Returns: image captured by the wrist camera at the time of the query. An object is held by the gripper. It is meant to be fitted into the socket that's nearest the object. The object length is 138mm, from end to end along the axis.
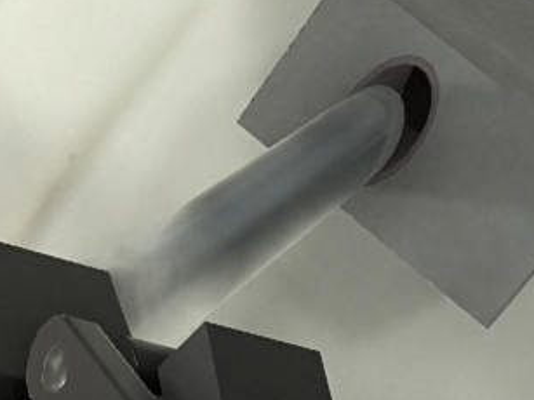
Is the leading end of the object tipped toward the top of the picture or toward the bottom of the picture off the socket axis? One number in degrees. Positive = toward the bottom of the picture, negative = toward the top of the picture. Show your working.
Leading end at (360, 138)
50 mm back along its center line: (244, 223)
If it were straight, that would be at (238, 218)
The difference has a component of 3.8 px toward the bottom of the picture
At about 7.45 px/mm, that's 3.8 / 7.45 = 0.5 mm
Its tail end leans asin(0.5 / 50) = 1° that way, so its leading end points toward the top of the picture
So: -1
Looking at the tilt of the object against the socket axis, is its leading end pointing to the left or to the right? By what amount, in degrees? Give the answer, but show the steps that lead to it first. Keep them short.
Leading end at (360, 138)
50 mm back along its center line: (244, 223)
If it were straight, that would be at (238, 218)
The difference has a component of 6.3 px to the right
At about 7.22 px/mm, that's 6.3 / 7.22 = 0.9 mm
Its tail end leans asin(0.9 / 50) = 1° that way, so its leading end points to the left
So: 1° left
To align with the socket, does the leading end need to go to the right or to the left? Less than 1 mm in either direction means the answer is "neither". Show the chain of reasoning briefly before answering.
Leading end at (360, 138), socket at (383, 122)
Gap along the axis ≈ 3.3 mm
Pushed straight in, it lands at (367, 133)
Its miss has a component of 15.6 px to the left
Scale that way ≈ 6.13 px/mm
Offset = 15.6 / 6.13 = 2.5 mm
So: Right
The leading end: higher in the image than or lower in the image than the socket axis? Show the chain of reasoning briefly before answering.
Leading end at (360, 138), socket at (383, 122)
Gap along the axis ≈ 3.3 mm
Pushed straight in, it lands at (367, 133)
Its miss has a component of 13.2 px toward the bottom of the picture
Scale that way ≈ 6.22 px/mm
Offset = 13.2 / 6.22 = 2.1 mm
So: Lower
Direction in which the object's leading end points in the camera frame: [0.39, -0.24, 0.89]
